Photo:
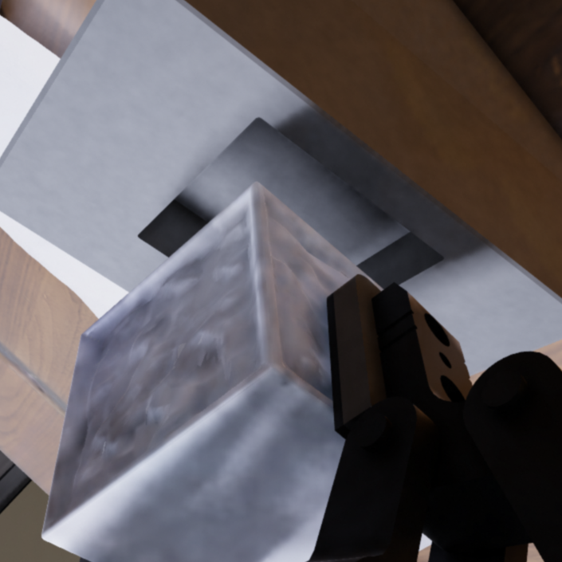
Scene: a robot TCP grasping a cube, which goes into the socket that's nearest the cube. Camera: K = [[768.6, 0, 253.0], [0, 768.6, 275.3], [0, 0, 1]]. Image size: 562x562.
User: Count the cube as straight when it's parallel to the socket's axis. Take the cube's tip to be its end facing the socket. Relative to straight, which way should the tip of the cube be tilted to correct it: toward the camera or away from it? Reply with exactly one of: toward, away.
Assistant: toward
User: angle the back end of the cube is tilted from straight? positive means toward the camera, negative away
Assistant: +17°
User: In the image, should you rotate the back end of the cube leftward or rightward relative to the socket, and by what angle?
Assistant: Leftward, 15°
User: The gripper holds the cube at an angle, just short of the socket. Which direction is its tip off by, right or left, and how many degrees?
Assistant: Left, 15 degrees
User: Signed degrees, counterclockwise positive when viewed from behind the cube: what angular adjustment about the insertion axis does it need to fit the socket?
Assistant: +9
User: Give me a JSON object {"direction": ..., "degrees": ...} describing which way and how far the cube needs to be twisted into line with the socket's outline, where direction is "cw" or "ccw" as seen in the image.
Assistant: {"direction": "ccw", "degrees": 9}
